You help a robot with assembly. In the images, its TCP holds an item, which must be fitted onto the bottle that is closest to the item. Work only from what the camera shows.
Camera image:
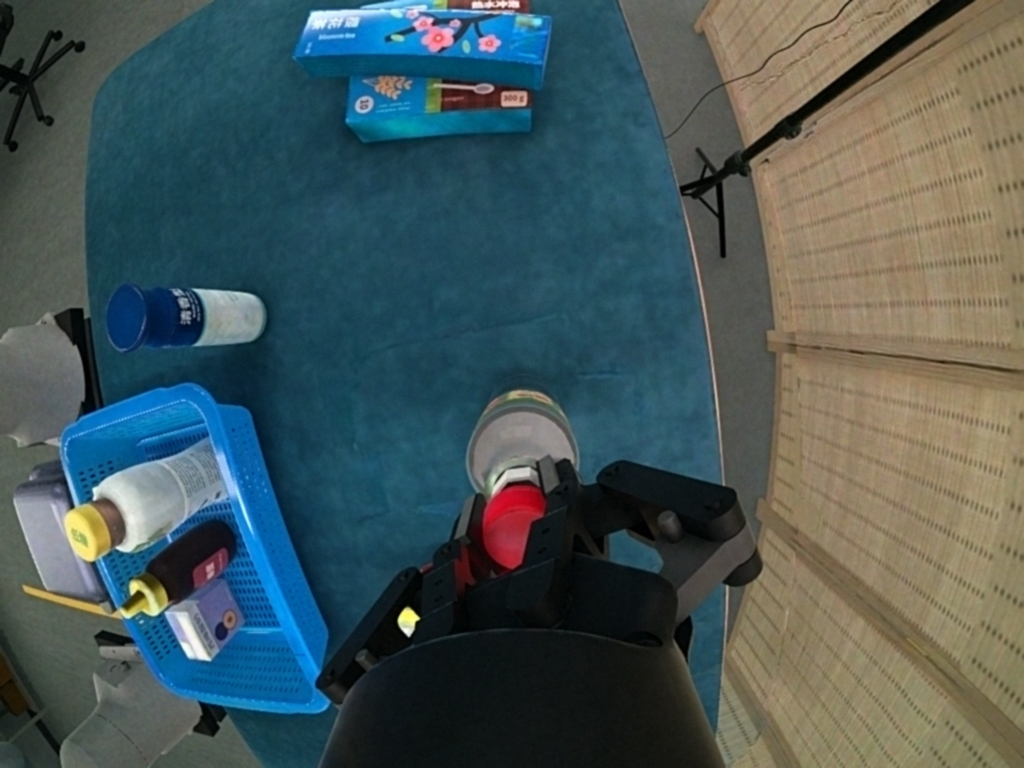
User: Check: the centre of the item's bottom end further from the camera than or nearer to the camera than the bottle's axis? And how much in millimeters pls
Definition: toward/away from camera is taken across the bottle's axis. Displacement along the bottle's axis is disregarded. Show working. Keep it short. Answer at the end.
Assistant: Leading end at (522, 519), bottle at (521, 504)
Gap along the axis ≈ 5.0 mm
Pushed straight on, it lands at (522, 515)
Its miss has a component of 10.6 px further from the camera
Scale that way ≈ 2.24 px/mm
Offset = 10.6 / 2.24 = 4.7 mm
Final answer: 4.7 mm further

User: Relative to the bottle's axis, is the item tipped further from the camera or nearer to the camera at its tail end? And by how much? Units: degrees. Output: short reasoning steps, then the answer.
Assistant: Leading end at (522, 519)
10 mm back along its center line: (522, 532)
If it were straight, that would be at (521, 530)
The difference has a component of 2.3 px further from the camera
At about 2.35 px/mm, that's 2.3 / 2.35 = 1.0 mm
Its tail end leans asin(1.0 / 10) = 6° that way, so its leading end points nearer to the camera
Final answer: 6° further

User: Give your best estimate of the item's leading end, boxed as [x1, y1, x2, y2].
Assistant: [483, 485, 560, 551]

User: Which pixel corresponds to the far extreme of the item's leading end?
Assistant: (521, 551)

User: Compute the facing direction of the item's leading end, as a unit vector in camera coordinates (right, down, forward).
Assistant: [0.01, -0.22, 0.98]

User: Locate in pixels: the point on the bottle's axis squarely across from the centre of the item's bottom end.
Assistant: (521, 509)
